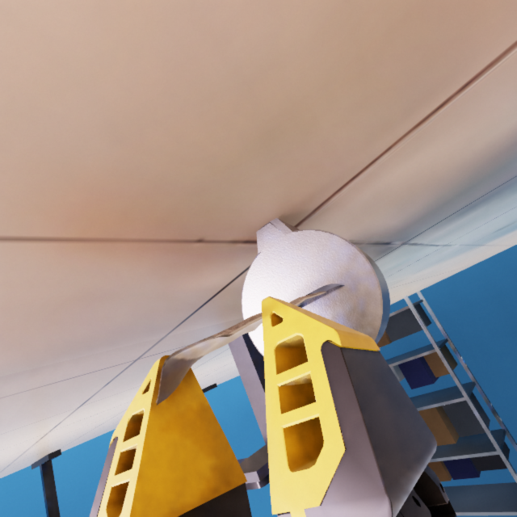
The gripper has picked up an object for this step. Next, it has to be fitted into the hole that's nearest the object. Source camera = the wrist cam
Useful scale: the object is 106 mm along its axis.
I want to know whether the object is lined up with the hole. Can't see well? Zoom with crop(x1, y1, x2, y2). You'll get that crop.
crop(130, 190, 450, 510)
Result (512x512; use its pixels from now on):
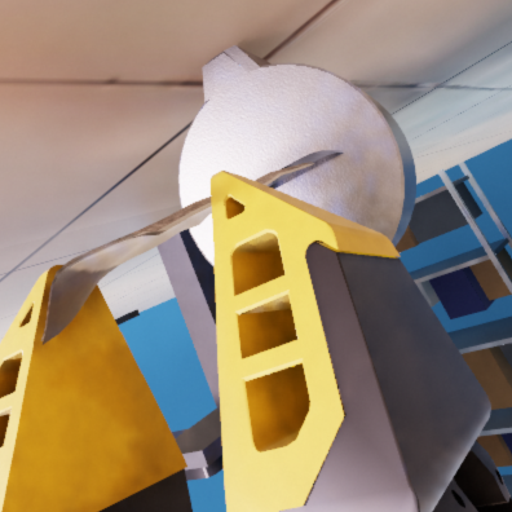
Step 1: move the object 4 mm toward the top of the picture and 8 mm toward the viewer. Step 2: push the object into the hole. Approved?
No. Tilt the object's rear end 8 degrees toward the top of the picture and 3 degrees away from the viewer, pivoting on its leading end. Then make that move, and guide it straight in.
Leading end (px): (251, 190)
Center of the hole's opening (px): (277, 179)
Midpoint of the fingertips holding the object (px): (144, 225)
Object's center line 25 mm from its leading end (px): (227, 202)
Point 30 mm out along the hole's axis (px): (247, 180)
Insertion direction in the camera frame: [0.49, 0.11, 0.87]
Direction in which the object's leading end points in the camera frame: [0.43, -0.02, 0.90]
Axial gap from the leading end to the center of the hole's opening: 9 mm
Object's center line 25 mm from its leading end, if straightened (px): (223, 192)
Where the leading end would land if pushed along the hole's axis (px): (260, 189)
